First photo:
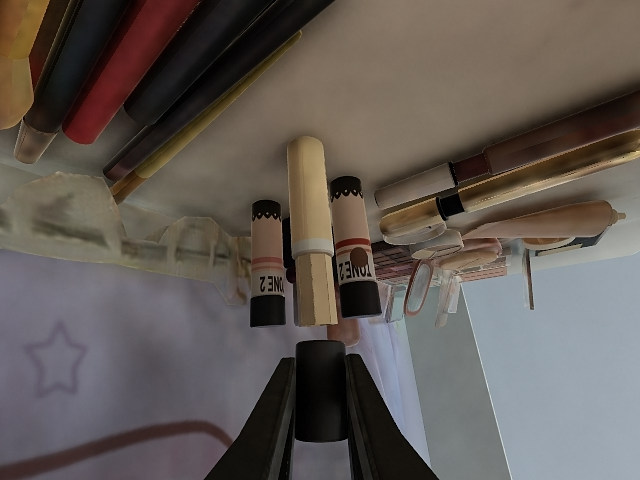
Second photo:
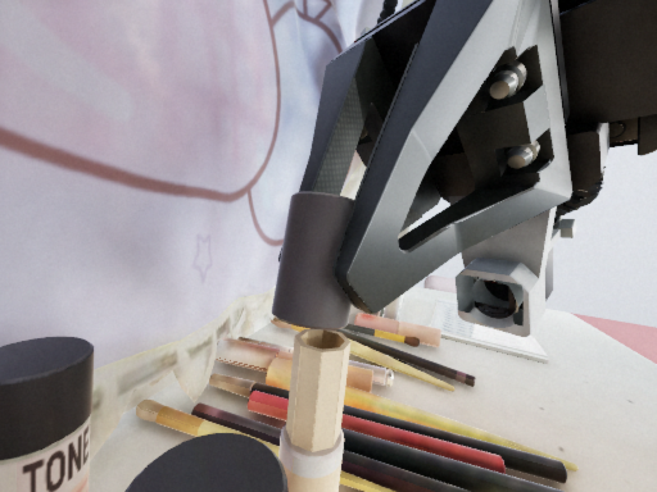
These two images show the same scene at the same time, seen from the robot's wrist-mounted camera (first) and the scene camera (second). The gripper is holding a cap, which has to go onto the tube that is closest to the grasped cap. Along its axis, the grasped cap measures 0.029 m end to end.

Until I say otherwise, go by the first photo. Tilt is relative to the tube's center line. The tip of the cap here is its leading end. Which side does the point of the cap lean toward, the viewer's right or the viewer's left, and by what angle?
The viewer's right, 4°
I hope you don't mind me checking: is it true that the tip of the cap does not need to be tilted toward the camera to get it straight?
No
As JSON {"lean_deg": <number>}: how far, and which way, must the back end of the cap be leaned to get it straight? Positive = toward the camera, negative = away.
{"lean_deg": -7}
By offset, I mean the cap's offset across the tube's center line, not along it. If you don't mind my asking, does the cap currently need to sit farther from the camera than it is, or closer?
closer
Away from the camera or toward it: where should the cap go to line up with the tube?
Toward it
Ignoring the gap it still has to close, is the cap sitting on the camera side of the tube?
No
